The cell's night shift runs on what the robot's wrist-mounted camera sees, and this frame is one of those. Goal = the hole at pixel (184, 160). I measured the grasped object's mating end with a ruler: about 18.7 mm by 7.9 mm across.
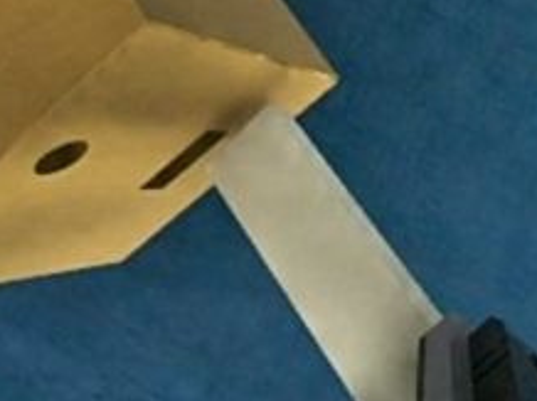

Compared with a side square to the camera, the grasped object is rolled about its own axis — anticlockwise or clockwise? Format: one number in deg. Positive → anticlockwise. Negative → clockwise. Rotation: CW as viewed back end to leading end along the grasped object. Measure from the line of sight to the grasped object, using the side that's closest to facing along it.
20.8
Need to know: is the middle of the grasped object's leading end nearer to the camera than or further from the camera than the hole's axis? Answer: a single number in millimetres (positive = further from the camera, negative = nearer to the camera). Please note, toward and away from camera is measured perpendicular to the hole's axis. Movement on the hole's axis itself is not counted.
-6.4
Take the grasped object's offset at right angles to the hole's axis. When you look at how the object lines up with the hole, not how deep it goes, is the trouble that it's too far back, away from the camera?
No
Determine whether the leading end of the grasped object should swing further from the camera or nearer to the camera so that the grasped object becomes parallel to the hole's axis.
Nearer
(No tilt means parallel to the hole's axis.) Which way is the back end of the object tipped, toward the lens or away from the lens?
Toward the lens
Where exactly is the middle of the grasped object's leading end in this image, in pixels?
x=246, y=139
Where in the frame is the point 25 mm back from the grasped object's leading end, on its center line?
x=314, y=235
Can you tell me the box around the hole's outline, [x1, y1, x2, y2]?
[137, 130, 230, 189]
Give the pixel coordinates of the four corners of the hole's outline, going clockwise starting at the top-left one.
x=137, y=189, x=207, y=130, x=230, y=132, x=163, y=188
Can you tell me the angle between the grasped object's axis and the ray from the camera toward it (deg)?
62.3
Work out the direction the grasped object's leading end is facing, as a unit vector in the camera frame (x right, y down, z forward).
[-0.55, -0.70, 0.45]
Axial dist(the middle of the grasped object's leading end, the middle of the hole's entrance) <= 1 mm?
No
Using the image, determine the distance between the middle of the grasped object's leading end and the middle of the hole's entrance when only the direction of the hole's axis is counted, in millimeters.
5.4
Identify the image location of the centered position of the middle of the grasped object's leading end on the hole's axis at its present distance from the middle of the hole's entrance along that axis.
x=197, y=181
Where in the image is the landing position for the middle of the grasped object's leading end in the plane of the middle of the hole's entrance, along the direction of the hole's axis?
x=232, y=118
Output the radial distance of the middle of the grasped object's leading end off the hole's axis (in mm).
14.5
